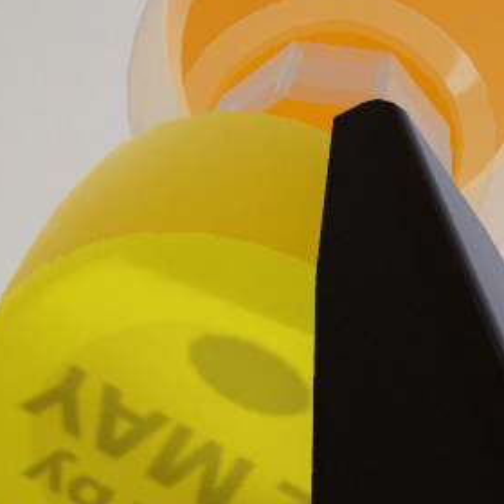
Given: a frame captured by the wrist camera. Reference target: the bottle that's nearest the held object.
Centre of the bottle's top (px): [314, 210]
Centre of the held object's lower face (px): [243, 300]
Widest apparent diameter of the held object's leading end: 409 px
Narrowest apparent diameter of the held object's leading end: 350 px
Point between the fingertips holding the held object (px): [192, 257]
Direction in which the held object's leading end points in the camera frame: [0.23, -0.41, 0.88]
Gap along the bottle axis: 21.8 mm
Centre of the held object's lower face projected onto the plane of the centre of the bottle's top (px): [278, 193]
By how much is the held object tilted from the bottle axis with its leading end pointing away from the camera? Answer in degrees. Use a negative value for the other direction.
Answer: -5
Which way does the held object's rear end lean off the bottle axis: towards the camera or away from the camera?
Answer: Away
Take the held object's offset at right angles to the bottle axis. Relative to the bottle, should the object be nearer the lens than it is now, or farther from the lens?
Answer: Farther
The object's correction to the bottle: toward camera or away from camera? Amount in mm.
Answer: Away from camera, 0.6 mm.
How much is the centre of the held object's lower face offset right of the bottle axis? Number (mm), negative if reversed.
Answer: -3.3
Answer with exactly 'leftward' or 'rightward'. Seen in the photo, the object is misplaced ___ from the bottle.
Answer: leftward
